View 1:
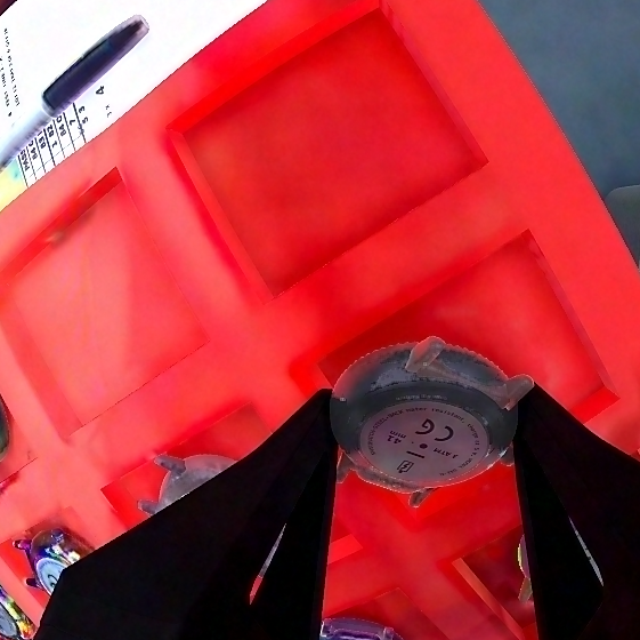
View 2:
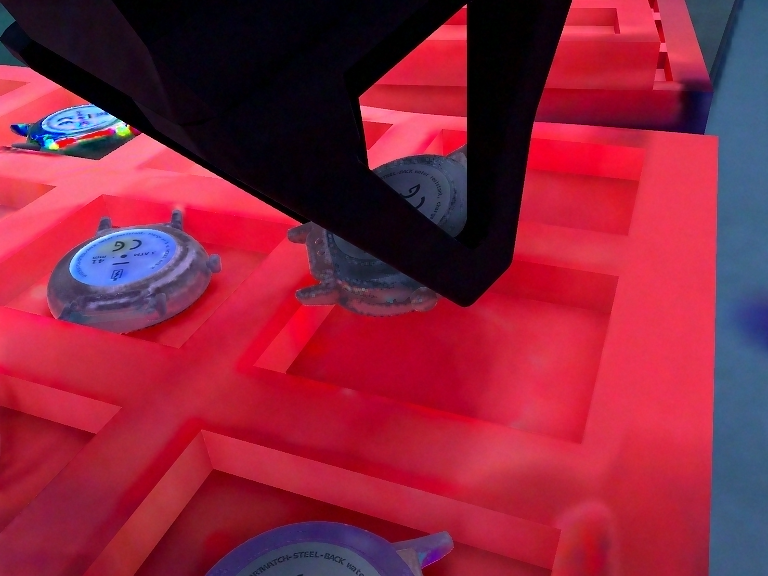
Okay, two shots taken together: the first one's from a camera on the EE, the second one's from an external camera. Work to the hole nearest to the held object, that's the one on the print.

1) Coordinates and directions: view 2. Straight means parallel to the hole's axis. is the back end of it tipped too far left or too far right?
left

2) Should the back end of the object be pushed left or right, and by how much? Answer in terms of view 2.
Right, 20.6°

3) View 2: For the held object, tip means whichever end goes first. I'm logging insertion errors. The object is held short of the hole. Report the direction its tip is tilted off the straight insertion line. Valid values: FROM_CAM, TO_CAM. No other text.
FROM_CAM

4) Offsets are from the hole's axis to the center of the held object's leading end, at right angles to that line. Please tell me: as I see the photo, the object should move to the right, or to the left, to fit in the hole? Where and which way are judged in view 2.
To the right

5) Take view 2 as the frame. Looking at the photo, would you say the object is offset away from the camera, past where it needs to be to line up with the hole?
Yes

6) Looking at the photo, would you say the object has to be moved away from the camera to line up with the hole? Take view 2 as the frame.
No
